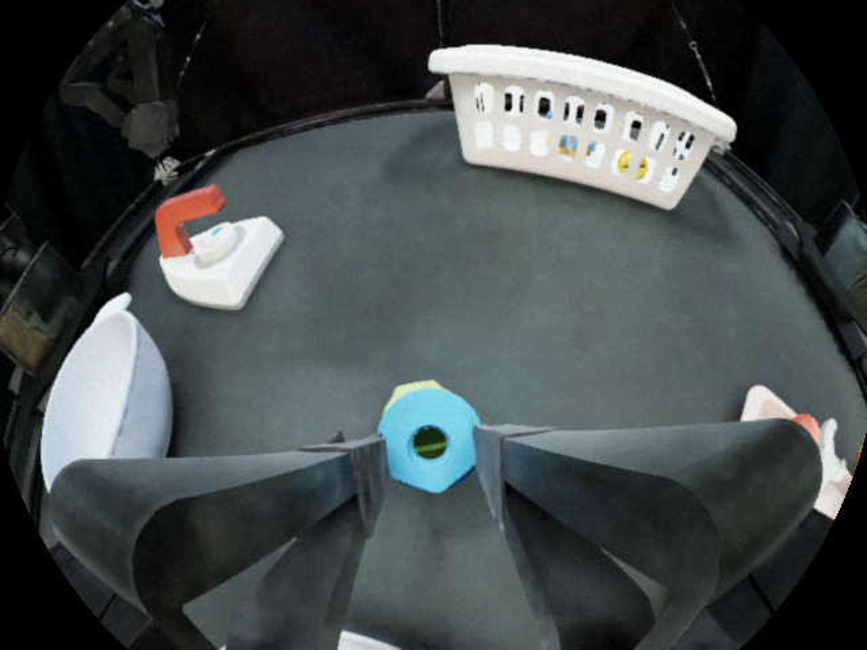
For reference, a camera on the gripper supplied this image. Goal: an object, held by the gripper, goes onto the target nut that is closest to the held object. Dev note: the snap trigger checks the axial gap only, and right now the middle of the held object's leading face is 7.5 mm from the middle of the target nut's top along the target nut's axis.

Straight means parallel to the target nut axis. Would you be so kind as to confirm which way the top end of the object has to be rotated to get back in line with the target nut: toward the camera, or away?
Away
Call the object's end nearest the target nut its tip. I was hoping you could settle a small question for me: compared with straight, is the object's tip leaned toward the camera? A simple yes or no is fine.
No
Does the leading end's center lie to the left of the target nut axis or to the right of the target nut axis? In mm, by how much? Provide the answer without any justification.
0.5 mm right
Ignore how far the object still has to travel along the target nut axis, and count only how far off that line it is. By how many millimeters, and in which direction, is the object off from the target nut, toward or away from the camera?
13.0 mm toward the camera
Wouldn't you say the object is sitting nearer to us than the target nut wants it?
Yes
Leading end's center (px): x=430, y=440
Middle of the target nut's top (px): x=420, y=413
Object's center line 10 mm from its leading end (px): x=429, y=445
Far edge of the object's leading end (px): x=414, y=390
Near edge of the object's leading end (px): x=446, y=488
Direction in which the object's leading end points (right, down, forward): [0.01, 0.23, 0.97]
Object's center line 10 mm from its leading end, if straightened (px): x=427, y=432
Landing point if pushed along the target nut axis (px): x=431, y=446
